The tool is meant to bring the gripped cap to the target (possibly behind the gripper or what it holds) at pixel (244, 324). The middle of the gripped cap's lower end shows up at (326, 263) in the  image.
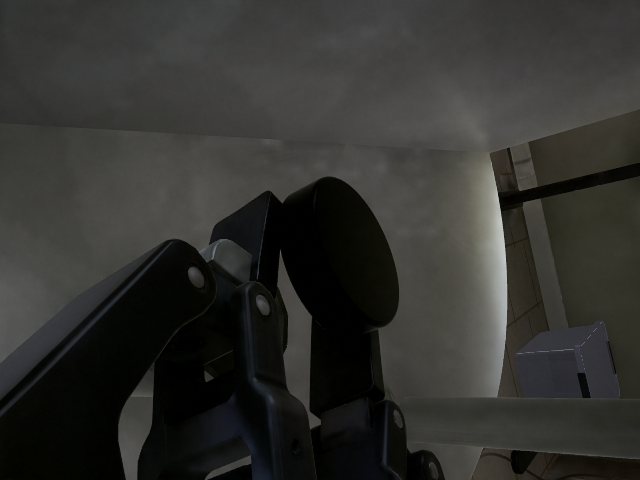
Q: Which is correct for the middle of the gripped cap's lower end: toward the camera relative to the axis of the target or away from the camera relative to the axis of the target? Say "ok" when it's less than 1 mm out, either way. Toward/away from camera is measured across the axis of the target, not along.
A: Away
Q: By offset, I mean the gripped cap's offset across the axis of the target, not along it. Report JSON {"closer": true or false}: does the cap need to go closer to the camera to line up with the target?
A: {"closer": true}
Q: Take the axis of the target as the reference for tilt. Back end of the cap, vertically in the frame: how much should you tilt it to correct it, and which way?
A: 11°, down
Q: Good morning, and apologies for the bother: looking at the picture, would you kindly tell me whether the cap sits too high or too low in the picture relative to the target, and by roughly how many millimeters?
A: Too high, by 14 mm
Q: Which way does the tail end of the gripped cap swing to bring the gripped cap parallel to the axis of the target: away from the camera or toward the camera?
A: Toward
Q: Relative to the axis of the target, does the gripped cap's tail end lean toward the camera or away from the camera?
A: Away
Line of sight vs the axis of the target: 41 degrees
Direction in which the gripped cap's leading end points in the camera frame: [-0.81, 0.37, 0.46]
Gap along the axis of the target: 28 mm
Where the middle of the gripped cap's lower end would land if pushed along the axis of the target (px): (261, 276)
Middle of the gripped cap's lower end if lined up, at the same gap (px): (311, 316)
